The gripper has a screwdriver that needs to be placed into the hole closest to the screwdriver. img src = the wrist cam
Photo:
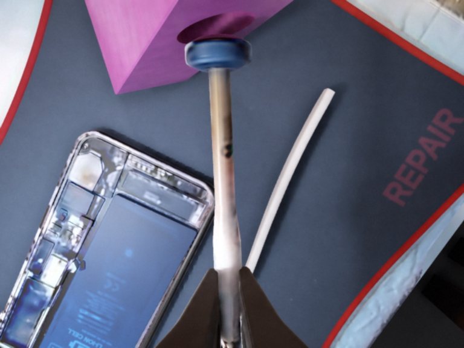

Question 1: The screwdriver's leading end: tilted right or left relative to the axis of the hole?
right
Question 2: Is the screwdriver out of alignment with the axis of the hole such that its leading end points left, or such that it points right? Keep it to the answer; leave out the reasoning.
right
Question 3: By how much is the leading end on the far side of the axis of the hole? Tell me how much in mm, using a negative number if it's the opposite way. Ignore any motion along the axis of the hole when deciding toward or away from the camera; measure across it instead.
2
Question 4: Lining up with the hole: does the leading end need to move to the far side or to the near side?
near side
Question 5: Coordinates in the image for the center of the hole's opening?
(215, 29)
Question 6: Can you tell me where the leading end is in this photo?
(218, 39)
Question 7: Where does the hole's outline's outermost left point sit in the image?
(177, 40)
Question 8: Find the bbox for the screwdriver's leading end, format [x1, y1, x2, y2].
[187, 30, 248, 45]
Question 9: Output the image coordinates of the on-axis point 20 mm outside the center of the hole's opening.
(235, 100)
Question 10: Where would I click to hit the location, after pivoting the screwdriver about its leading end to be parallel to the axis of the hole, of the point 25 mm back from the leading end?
(241, 125)
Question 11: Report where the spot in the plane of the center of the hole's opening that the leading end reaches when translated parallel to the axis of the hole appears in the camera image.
(215, 30)
